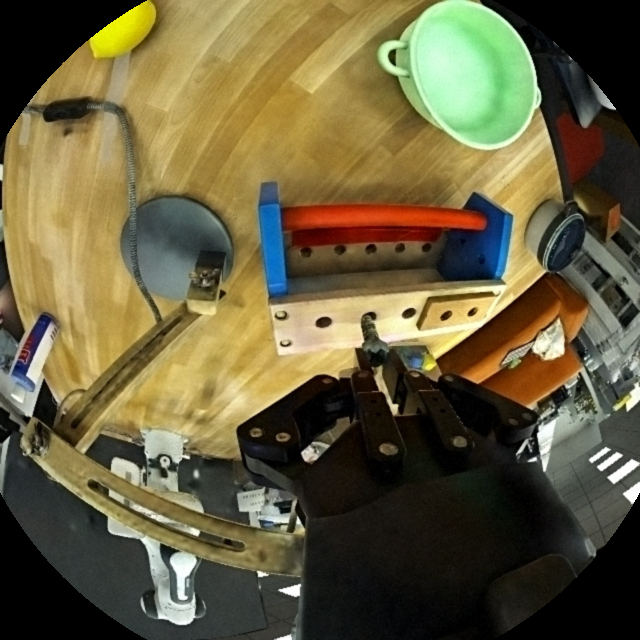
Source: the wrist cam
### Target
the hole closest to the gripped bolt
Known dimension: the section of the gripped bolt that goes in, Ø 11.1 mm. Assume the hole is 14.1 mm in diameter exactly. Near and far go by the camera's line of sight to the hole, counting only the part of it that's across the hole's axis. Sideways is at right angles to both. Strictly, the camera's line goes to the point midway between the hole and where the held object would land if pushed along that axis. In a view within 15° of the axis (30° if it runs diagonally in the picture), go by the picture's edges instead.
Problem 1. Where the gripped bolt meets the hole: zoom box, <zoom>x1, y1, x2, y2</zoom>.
<zoom>320, 290, 420, 390</zoom>
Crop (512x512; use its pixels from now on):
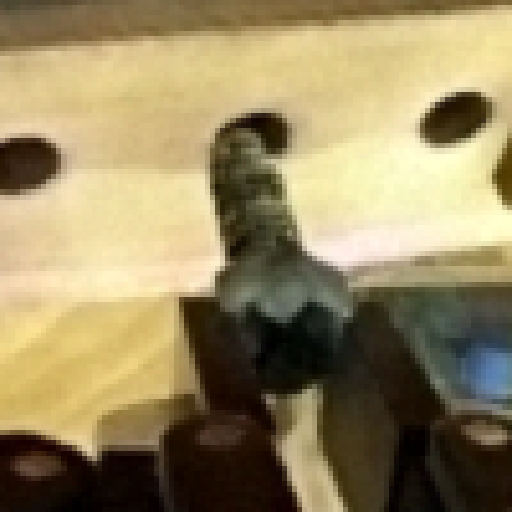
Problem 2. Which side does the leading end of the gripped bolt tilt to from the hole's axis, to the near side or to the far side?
far side
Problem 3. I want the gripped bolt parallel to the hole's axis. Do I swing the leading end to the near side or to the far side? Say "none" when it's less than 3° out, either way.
near side
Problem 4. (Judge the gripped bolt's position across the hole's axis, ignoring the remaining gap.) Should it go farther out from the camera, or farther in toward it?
Farther out from the camera, 10 mm.
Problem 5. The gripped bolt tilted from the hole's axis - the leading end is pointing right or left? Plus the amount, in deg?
right, 3°
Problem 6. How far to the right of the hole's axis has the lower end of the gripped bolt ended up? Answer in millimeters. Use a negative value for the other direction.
-3
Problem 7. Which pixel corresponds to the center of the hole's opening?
[251, 141]
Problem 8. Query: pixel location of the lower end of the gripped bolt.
[237, 148]
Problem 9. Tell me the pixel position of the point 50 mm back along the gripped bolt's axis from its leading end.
[284, 340]
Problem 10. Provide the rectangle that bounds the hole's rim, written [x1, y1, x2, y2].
[212, 113, 290, 168]
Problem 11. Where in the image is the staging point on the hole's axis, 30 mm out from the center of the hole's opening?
[304, 280]
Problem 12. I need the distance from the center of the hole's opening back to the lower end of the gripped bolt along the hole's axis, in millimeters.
8 mm
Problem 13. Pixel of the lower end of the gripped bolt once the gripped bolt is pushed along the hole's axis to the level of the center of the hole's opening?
[223, 114]
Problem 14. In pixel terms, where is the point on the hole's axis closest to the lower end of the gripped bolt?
[264, 175]
